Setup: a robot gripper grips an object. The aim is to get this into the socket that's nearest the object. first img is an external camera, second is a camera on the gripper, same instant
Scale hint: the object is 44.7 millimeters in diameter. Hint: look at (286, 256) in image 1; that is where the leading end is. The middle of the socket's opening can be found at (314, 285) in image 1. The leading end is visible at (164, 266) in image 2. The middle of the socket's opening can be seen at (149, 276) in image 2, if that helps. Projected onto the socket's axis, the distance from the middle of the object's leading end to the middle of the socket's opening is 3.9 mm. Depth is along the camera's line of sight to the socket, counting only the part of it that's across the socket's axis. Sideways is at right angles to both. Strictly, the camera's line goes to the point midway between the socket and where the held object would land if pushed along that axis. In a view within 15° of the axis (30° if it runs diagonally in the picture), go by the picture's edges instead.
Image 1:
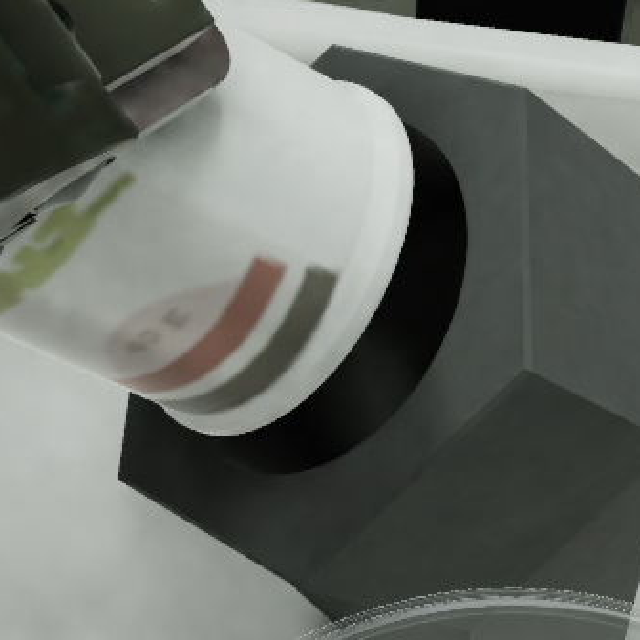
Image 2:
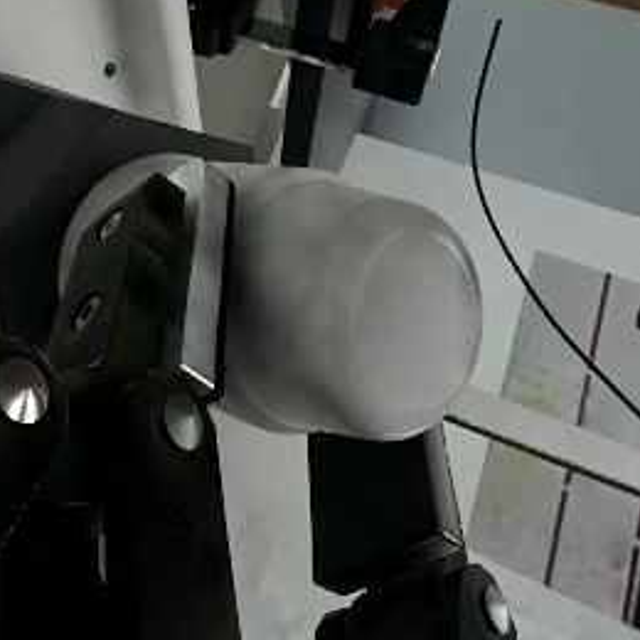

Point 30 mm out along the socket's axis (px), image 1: (126, 194)
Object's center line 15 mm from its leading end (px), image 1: (184, 206)
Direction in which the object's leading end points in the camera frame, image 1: [0.63, 0.45, 0.63]
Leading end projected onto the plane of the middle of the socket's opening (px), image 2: (154, 261)
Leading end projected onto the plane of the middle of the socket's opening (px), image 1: (307, 267)

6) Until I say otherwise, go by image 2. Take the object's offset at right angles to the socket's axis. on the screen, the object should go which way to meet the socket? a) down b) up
a

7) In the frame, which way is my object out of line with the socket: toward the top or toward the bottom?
top

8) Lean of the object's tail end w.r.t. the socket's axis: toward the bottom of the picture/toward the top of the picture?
Up

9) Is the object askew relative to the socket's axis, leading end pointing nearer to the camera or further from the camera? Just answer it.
Further

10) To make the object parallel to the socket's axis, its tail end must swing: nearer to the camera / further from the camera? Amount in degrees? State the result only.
7 degrees further
